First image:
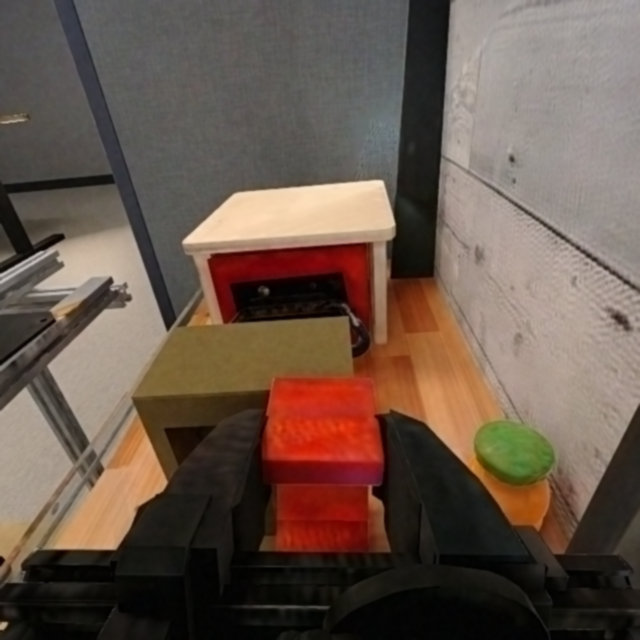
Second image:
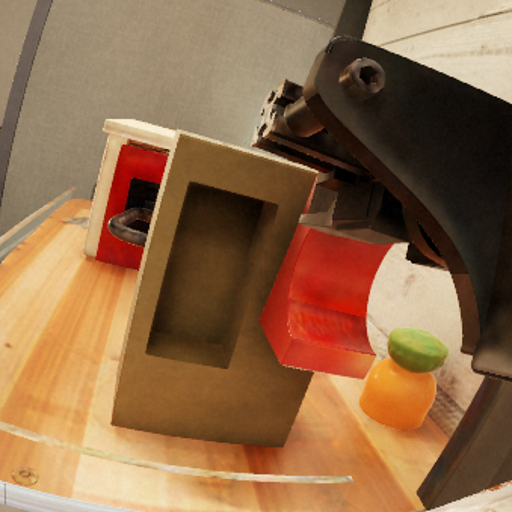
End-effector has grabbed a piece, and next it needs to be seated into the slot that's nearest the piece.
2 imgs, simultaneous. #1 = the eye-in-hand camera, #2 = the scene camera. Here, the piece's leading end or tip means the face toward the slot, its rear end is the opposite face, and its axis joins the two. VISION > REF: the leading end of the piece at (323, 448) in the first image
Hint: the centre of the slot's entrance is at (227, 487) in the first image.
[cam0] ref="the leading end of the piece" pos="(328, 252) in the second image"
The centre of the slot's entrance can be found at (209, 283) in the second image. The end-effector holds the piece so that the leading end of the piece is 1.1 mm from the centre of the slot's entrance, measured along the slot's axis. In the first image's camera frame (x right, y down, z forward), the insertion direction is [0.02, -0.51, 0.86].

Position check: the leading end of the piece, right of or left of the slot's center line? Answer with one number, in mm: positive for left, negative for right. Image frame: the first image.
-30.3
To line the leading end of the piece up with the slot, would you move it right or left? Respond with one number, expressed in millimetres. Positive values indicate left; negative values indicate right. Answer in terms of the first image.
30.3
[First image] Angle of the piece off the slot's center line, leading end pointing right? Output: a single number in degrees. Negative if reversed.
0
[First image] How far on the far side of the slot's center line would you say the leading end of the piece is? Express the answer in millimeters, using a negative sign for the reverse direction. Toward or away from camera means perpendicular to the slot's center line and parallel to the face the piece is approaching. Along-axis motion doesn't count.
-27.4
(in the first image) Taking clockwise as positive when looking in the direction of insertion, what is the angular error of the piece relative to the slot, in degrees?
4°
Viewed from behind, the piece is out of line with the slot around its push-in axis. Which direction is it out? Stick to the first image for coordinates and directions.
Clockwise
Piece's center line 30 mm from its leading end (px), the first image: (321, 538)
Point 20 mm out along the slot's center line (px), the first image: (213, 542)
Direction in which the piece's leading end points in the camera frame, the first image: [0.02, -0.52, 0.86]
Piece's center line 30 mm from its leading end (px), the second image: (366, 284)
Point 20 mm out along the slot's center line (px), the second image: (216, 308)
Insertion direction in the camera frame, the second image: [-0.22, -0.14, 0.96]
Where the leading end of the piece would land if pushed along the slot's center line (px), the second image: (327, 251)
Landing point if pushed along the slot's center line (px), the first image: (323, 445)
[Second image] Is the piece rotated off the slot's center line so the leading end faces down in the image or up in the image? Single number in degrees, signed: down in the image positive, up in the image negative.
0
